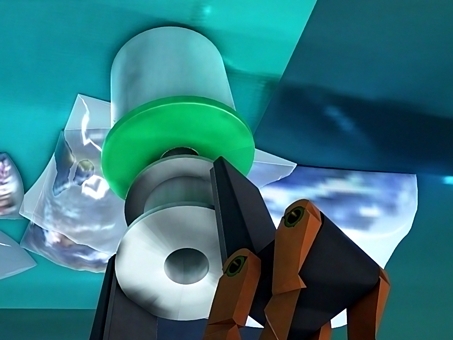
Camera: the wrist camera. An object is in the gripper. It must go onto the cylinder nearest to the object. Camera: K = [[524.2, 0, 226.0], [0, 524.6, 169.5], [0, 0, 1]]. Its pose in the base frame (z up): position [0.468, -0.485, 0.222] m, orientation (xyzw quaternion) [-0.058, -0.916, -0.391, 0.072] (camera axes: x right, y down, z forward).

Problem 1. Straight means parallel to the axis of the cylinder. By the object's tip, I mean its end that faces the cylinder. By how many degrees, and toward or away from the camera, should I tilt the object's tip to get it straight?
19 degrees, toward the camera.

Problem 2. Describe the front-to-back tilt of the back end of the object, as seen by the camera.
Leaning toward the camera

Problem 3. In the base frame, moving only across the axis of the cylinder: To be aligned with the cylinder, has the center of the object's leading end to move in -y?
Yes

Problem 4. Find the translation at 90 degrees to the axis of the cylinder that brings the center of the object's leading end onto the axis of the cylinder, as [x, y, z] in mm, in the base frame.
[-1.0, -11.4, 0.0]

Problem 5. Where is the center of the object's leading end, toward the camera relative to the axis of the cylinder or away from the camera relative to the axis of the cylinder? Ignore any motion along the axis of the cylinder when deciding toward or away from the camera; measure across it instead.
Away

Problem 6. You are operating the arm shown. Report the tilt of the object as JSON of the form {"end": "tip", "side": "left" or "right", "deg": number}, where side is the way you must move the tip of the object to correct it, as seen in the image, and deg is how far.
{"end": "tip", "side": "left", "deg": 4}

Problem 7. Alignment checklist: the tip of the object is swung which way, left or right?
right

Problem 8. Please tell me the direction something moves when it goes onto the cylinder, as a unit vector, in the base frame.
[0.00, 0.00, -1.00]

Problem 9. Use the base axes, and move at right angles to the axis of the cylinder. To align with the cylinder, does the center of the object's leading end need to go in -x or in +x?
-x
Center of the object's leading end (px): [185, 208]
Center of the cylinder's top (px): [180, 163]
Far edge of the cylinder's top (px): [188, 212]
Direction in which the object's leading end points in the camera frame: [-0.08, -0.45, 0.89]
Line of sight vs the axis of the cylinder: 45 degrees
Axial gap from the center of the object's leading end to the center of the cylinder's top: 0.0153 m
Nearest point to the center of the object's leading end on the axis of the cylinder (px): [184, 189]
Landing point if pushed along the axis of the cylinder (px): [180, 181]
